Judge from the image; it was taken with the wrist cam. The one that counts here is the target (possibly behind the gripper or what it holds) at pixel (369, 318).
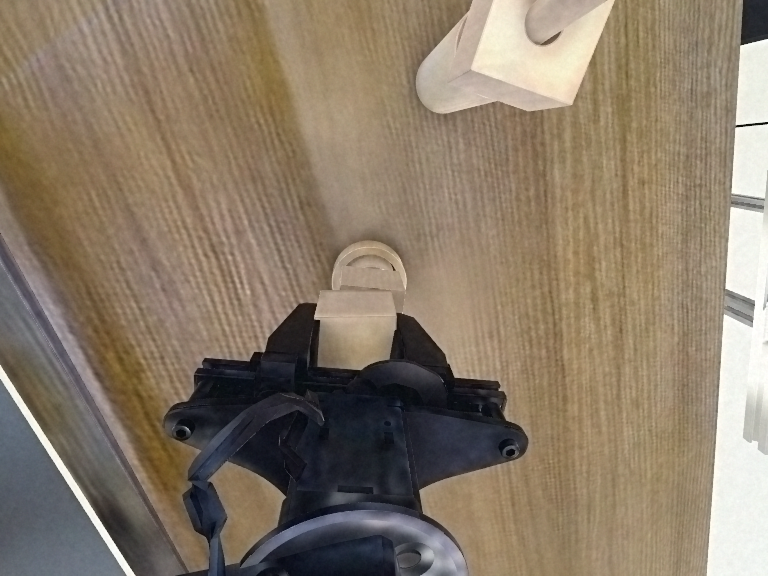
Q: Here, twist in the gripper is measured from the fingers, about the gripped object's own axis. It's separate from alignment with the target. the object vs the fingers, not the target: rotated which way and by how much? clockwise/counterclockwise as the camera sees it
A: counterclockwise, 6°
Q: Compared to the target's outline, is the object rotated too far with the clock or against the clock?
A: against
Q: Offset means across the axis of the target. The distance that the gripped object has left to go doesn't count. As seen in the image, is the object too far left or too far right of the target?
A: Too far left
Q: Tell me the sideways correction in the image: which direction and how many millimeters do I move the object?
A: Right, 6.0 mm
